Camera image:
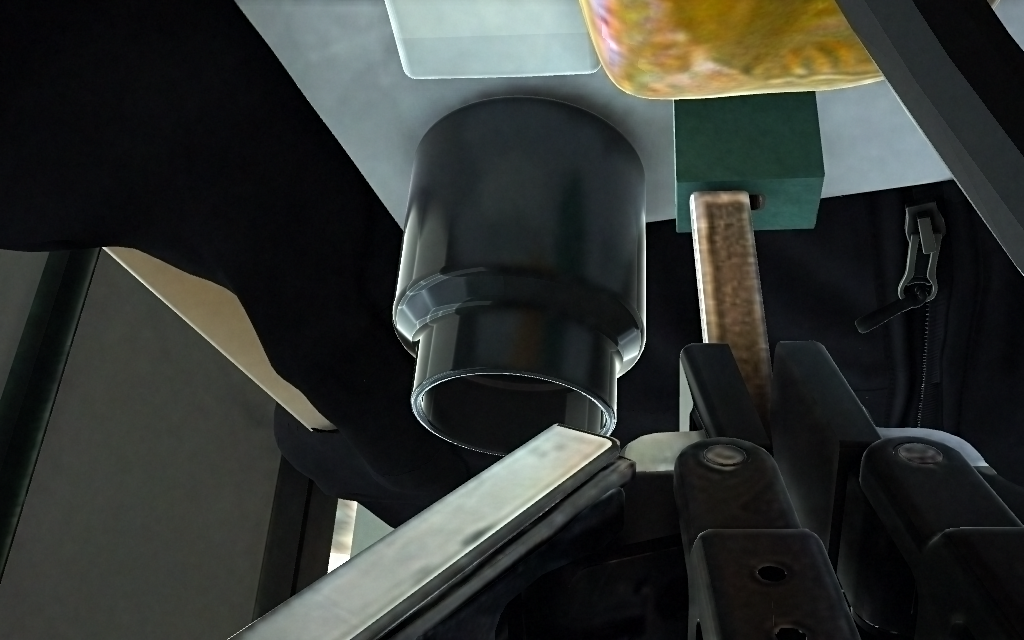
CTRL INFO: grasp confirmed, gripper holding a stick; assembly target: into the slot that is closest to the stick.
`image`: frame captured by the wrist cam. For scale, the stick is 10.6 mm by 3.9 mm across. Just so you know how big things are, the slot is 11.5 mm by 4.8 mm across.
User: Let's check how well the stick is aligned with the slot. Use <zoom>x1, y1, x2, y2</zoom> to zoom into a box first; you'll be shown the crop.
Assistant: <zoom>600, 100, 850, 350</zoom>
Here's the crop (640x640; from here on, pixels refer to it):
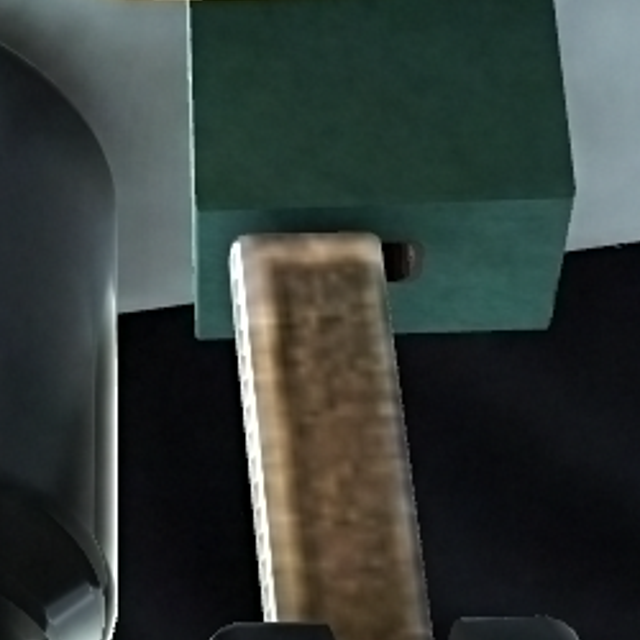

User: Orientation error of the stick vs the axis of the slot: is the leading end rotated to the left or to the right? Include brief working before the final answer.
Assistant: Leading end at (303, 243)
30 mm back along its center line: (345, 613)
If it were straight, that would be at (322, 608)
The difference has a component of 22.7 px to the right
At about 15.42 px/mm, that's 22.7 / 15.42 = 1.5 mm
Its back end leans asin(1.5 / 30) = 3° that way, so its leading end points to the left
Final answer: left

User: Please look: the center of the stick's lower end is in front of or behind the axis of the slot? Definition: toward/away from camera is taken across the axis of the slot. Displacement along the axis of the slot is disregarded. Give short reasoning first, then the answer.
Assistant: Leading end at (303, 243), slot at (332, 264)
Gap along the axis ≈ 1.2 mm
Pushed straight in, it lands at (302, 230)
Its miss has a component of 36.4 px toward the viewer
Scale that way ≈ 8.31 px/mm
Offset = 36.4 / 8.31 = 4.4 mm
Final answer: in front

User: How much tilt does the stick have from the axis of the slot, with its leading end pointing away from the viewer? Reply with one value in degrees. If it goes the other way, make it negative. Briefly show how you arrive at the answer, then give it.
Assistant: If it were straight, the stick would be seen about 53° from end-on
It's seen about 55° from end-on
Its back end leans 55 - 53 = 2° away from the viewer, so its leading end points toward the viewer
Final answer: -2

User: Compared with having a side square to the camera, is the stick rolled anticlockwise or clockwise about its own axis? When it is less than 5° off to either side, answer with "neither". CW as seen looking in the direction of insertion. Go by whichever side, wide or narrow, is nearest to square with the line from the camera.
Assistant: clockwise

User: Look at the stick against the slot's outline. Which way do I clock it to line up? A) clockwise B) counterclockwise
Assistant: B

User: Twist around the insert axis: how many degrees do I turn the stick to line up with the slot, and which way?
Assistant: 4°, counterclockwise
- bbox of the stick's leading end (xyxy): [226, 225, 381, 261]
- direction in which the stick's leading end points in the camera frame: [0.00, -0.87, 0.49]
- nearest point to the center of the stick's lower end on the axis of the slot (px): (333, 277)
